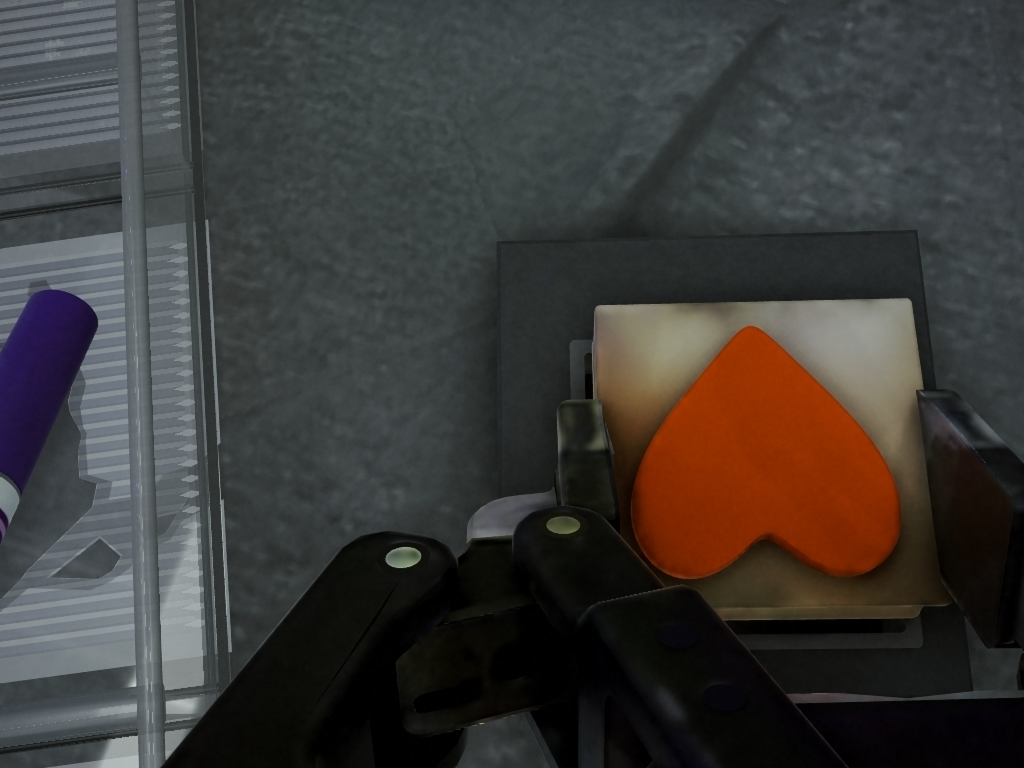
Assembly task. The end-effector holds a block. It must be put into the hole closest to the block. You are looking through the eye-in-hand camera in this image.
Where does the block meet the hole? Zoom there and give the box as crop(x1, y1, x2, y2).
crop(484, 130, 1024, 670)
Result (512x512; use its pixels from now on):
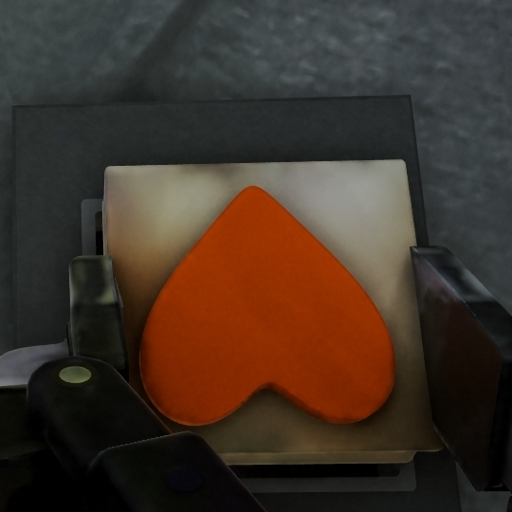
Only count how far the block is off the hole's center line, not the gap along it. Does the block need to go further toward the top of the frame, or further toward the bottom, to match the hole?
Further toward the bottom
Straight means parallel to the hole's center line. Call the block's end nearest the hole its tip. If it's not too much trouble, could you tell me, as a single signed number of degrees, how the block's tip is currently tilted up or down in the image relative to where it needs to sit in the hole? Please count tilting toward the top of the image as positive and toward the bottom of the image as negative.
-3°
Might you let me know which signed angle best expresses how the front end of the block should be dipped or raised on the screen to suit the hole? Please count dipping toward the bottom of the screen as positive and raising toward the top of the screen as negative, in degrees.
-3°
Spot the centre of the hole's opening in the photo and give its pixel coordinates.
(241, 338)
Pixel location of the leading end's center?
(247, 327)
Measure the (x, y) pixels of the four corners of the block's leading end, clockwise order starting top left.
(101, 203), (375, 198), (408, 463), (110, 466)
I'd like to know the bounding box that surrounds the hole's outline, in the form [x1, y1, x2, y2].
[94, 205, 400, 479]
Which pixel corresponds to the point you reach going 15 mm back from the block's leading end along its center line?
(262, 304)
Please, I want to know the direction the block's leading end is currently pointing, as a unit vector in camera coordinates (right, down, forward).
[0.04, 0.32, 0.94]
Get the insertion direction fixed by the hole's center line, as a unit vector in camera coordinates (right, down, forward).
[0.05, 0.27, 0.96]
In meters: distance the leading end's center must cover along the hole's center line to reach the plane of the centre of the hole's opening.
Unclear when looking along the axis: about 0.0030 to 0.0230 m. A side view would help.
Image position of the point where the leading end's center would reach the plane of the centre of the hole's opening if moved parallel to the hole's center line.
(241, 334)
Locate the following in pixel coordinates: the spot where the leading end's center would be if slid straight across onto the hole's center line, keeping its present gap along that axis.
(247, 331)
